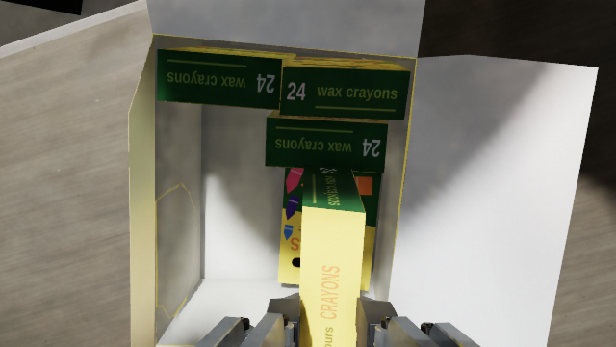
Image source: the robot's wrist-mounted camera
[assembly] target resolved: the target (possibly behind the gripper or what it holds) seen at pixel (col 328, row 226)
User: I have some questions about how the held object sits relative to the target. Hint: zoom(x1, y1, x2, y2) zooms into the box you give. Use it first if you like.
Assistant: zoom(140, 17, 470, 347)
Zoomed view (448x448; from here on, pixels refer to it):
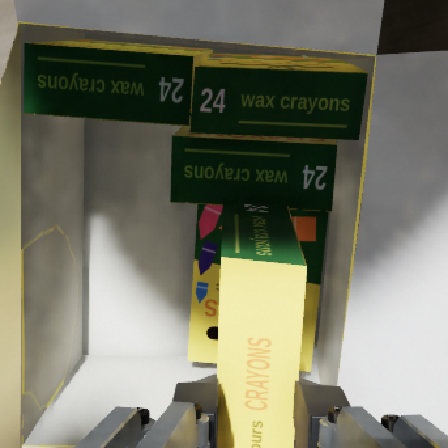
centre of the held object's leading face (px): [250, 310]
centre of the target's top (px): [256, 284]
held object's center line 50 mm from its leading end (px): [247, 370]
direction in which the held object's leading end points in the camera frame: [0.05, -0.28, 0.96]
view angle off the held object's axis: 25 deg
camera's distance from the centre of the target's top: 35.2 cm
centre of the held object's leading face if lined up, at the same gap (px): [256, 336]
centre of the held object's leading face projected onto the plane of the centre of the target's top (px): [250, 262]

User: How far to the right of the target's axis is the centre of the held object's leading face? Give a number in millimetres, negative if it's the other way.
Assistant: -2.7

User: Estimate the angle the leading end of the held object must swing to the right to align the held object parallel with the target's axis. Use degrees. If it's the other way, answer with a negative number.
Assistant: -1

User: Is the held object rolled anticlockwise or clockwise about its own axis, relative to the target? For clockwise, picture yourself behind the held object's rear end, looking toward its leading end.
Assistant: anticlockwise

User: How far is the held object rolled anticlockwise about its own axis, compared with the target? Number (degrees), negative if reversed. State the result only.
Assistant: +2

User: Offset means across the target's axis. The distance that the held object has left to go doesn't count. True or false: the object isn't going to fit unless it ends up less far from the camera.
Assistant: False

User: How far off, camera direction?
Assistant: 12.1 mm too close to the camera.

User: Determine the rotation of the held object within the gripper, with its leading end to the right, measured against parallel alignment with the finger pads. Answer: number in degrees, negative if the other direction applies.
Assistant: +2

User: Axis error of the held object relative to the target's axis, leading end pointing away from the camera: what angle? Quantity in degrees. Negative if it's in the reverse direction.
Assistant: -3
